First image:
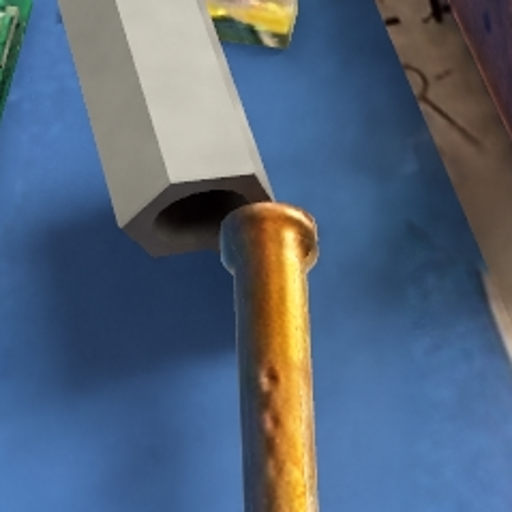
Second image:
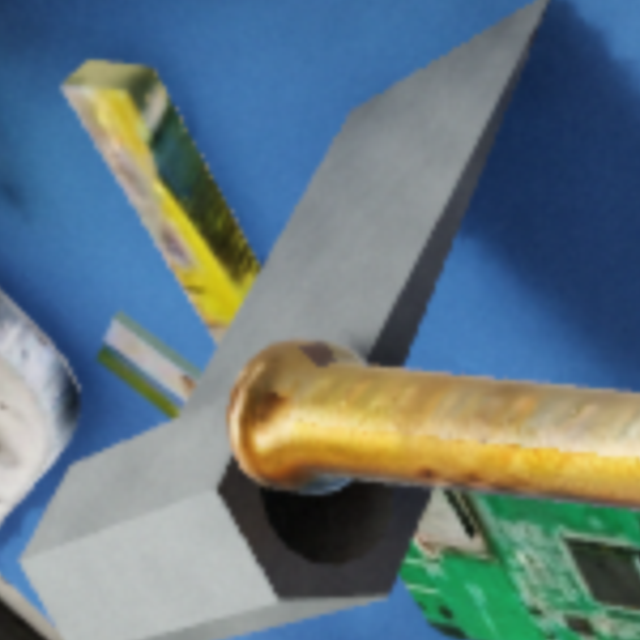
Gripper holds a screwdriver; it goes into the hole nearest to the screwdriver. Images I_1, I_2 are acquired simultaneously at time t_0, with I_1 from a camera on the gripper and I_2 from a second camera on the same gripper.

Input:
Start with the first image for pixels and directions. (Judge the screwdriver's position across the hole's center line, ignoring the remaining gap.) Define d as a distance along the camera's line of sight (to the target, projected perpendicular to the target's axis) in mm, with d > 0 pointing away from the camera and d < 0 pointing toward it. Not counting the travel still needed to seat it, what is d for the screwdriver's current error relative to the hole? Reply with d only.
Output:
1
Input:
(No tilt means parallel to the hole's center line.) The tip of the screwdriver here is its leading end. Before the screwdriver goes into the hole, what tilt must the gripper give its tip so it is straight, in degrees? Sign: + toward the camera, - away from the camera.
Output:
+7°
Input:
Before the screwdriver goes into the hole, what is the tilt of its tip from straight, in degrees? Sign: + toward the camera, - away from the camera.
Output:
-7°
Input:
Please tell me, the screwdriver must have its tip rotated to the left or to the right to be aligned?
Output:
To the left.
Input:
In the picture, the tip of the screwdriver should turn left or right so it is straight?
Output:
left
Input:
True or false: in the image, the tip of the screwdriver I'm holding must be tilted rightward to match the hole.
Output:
False
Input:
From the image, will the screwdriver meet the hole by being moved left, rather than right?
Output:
Yes
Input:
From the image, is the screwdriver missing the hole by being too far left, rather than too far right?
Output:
No
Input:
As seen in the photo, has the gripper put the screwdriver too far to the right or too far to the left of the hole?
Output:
It has put it too far to the right.
